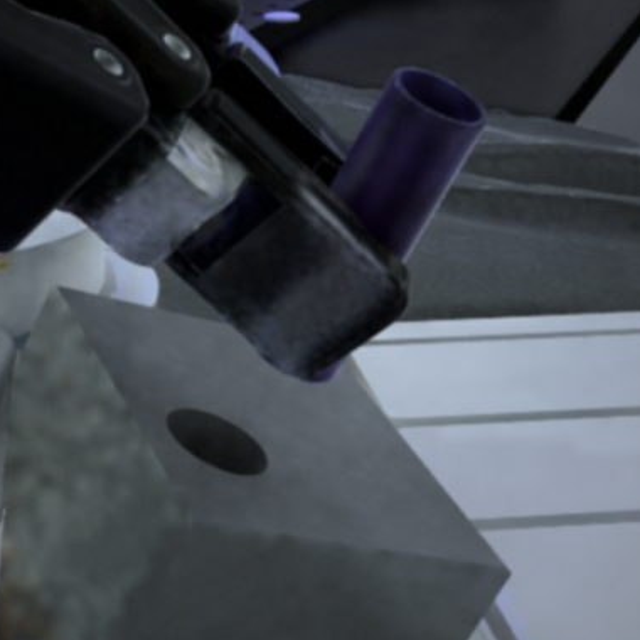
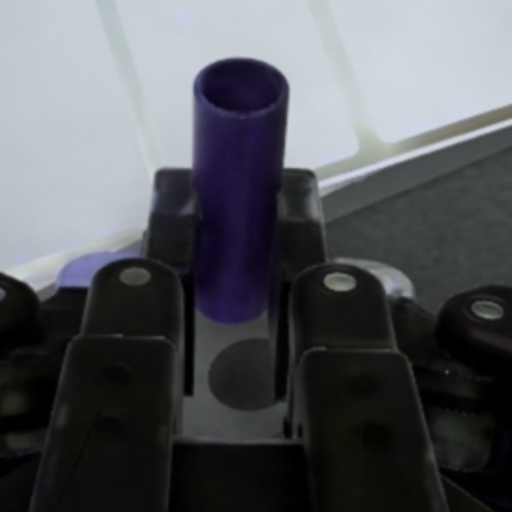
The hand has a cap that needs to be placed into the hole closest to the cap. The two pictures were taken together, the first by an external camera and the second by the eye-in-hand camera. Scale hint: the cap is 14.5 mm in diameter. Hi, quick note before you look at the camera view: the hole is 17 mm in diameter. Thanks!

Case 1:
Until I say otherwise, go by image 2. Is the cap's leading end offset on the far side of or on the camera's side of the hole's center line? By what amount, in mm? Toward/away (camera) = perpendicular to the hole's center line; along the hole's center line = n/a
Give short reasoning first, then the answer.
Image 2: leading end at [231, 293], hole at [253, 373]
Image 1: leading end at [294, 351], hole at [217, 441]
Let g be the gap along the axis, d the offset away from image 2's camera, and s the offset to the right in image 2
s ≈ -0.8 mm
In image 2 it looks 14.5 mm out along the axis: 0.62 g + 0.78 d = 14.5
In image 1 it looks 17.2 mm out along the axis: 0.91 g + 0.12 d - 0.41 s = 17.2
Solving: g = 18.0 mm, d = 4.3 mm
So: far side, 4.3 mm

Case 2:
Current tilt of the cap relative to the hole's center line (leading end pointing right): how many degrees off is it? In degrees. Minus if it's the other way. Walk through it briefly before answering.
Leading end at [231, 293]
30 mm back along its center line: [237, 164]
If it were straight, that would be at [203, 166]
The difference has a component of 33.2 px right
At about 6.44 px/mm, that's 33.2 / 6.44 = 5.2 mm
Its tail end leans asin(5.2 / 30) = 10° that way, so its leading end points left
So: -10

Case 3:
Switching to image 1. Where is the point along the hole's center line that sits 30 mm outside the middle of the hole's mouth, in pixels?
[305, 275]

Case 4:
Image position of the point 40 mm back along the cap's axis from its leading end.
[422, 128]

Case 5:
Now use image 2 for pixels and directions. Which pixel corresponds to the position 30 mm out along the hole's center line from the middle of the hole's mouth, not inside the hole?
[229, 263]

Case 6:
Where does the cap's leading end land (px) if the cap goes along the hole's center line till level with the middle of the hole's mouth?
[245, 357]

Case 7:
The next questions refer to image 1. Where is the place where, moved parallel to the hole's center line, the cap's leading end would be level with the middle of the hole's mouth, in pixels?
[241, 448]
